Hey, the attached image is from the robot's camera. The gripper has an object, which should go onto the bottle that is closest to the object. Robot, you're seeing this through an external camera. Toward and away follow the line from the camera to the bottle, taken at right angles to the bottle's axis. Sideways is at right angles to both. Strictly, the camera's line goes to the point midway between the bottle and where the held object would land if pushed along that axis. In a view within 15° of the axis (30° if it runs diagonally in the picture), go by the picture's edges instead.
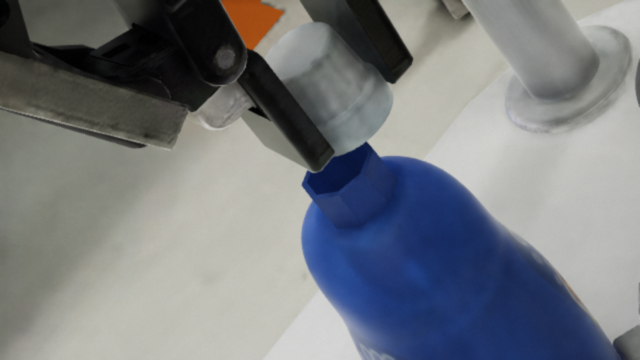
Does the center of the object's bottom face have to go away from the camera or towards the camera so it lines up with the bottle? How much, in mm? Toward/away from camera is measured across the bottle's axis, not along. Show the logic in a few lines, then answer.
Leading end at (348, 118), bottle at (337, 167)
Gap along the axis ≈ 5.0 mm
Pushed straight on, it lands at (359, 132)
Its miss has a component of 12.8 px away from the camera
Scale that way ≈ 2.43 px/mm
Offset = 12.8 / 2.43 = 5.3 mm
So: Towards, 5.3 mm
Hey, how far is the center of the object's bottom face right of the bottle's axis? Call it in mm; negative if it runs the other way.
9.1
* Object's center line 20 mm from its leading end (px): (303, 61)
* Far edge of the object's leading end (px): (330, 96)
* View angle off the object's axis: 56°
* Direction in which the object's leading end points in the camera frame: [0.52, 0.64, 0.57]
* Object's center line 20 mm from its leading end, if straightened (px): (303, 61)
